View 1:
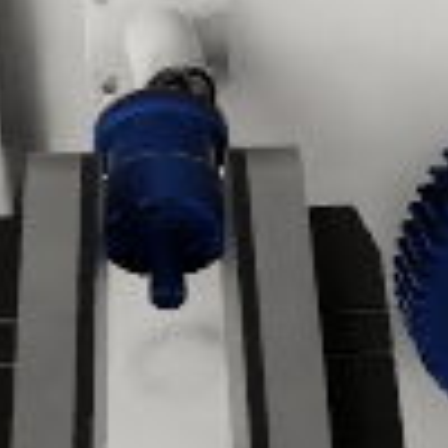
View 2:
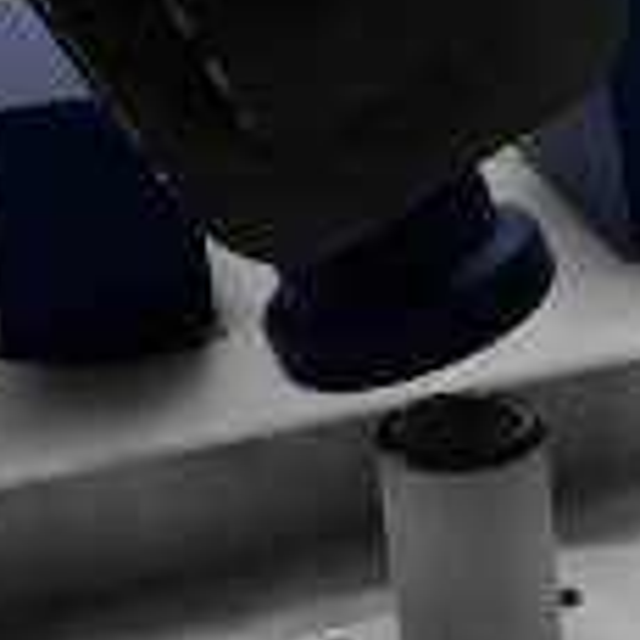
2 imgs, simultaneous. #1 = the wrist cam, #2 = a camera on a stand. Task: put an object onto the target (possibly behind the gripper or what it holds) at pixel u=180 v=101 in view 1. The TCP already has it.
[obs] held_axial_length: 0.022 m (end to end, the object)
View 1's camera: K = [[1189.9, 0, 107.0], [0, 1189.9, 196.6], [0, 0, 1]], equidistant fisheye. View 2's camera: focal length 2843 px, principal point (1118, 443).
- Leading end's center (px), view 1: (160, 130)
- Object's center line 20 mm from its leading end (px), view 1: (167, 285)
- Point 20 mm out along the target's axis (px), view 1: (214, 208)
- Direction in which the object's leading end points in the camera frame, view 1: [-0.01, -0.78, 0.62]
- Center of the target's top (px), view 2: (460, 424)
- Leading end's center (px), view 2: (423, 323)
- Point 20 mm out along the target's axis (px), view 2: (422, 41)
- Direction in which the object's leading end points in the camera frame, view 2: [0.27, 0.85, 0.46]
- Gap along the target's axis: 4.5 mm
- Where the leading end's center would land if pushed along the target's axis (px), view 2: (431, 403)
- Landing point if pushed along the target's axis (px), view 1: (154, 108)
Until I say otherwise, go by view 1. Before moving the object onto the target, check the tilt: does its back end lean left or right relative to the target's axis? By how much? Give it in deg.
Left, 9.9°
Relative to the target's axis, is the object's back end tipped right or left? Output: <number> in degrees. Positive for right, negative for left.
-9.9
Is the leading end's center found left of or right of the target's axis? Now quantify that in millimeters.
Left, 3.0 mm
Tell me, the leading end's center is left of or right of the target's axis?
Left
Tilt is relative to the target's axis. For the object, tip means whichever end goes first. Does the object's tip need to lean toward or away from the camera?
It needs to lean away from the camera.
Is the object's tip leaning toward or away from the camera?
It's leaning toward the camera.
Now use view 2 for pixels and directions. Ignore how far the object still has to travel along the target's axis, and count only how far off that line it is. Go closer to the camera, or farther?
Closer.
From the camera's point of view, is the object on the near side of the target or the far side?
The far side.
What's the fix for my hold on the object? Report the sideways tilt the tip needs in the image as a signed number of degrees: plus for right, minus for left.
-16.2°
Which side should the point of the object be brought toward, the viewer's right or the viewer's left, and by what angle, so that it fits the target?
The viewer's left, 16.2°
